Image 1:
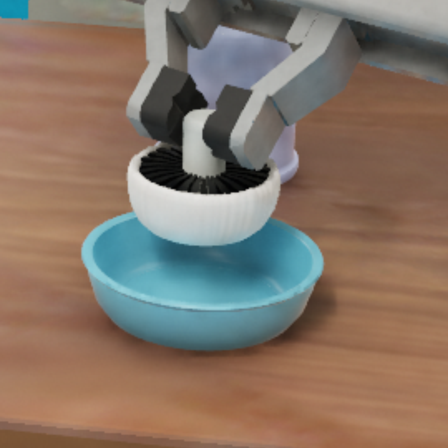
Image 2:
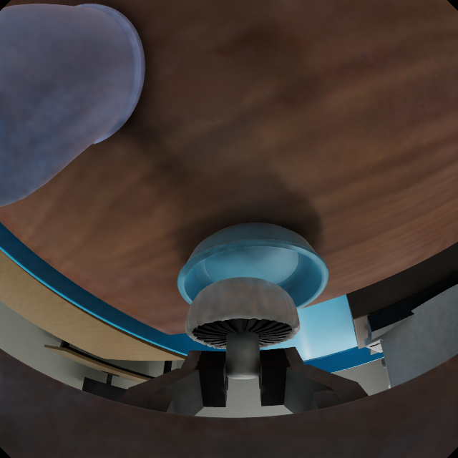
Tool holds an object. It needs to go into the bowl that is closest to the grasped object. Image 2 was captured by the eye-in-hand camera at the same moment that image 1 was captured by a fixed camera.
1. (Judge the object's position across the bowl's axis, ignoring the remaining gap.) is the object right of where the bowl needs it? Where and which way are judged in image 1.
no
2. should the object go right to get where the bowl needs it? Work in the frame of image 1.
yes
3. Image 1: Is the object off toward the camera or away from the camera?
away from the camera
